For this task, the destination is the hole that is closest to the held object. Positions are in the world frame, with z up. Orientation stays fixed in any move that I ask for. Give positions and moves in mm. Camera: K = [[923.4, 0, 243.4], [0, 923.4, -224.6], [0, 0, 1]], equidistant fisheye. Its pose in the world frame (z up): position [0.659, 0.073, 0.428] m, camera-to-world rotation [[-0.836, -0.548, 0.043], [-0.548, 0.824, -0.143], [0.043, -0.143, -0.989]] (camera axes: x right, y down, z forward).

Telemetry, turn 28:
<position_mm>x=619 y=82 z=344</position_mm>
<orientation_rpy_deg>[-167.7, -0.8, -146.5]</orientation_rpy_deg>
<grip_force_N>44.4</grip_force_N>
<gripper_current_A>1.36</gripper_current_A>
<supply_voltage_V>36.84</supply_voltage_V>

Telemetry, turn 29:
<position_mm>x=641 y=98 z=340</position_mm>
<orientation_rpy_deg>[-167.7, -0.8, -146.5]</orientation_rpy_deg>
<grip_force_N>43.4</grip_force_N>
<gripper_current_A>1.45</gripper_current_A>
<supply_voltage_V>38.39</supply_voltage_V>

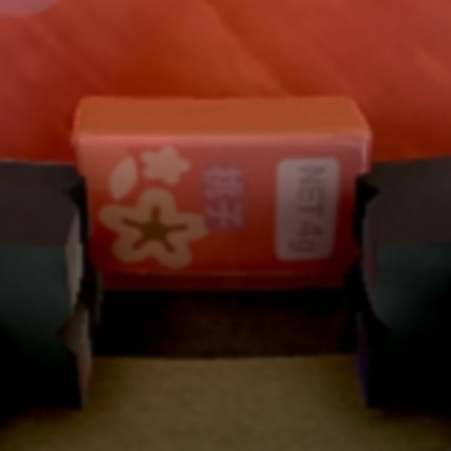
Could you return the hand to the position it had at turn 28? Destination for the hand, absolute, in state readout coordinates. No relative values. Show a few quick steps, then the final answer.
Now at x=641 y=98 z=340
Move by x=-22 y=-16 z=4
x: 641 - 22 = 619
y: 98 - 16 = 82
z: 340 + 4 = 344
Answer: x=619 y=82 z=344
